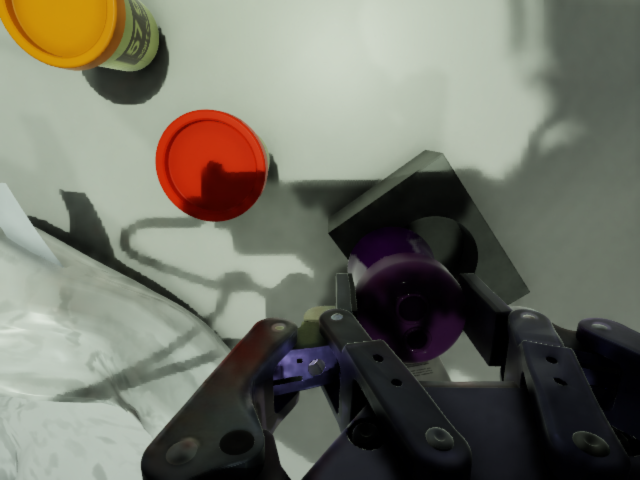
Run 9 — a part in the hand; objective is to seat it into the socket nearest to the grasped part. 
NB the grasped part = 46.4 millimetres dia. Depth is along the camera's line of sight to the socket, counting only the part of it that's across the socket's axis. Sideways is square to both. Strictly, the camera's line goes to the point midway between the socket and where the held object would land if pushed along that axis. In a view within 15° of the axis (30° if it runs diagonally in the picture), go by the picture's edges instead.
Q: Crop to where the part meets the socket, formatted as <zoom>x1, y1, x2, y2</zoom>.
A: <zoom>240, 170, 530, 460</zoom>
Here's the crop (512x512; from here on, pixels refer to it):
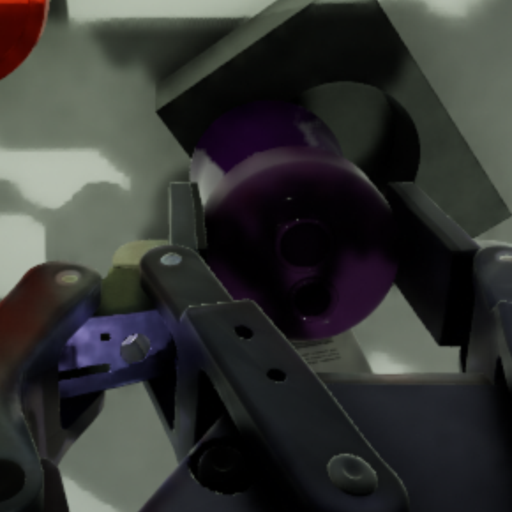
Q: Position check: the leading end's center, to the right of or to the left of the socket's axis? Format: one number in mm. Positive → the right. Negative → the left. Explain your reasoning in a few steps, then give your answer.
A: Leading end at (265, 172), socket at (338, 160)
Gap along the axis ≈ 1.5 mm
Pushed straight in, it lands at (264, 170)
Its miss has a component of 68.1 px to the left
Scale that way ≈ 3.31 px/mm
Offset = 68.1 / 3.31 = 20.6 mm
Answer: -20.6
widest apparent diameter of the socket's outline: 165 px
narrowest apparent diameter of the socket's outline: 149 px
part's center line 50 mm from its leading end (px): (298, 248)
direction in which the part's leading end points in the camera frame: [0.03, -0.28, 0.96]
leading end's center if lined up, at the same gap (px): (339, 162)
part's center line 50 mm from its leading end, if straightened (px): (299, 248)
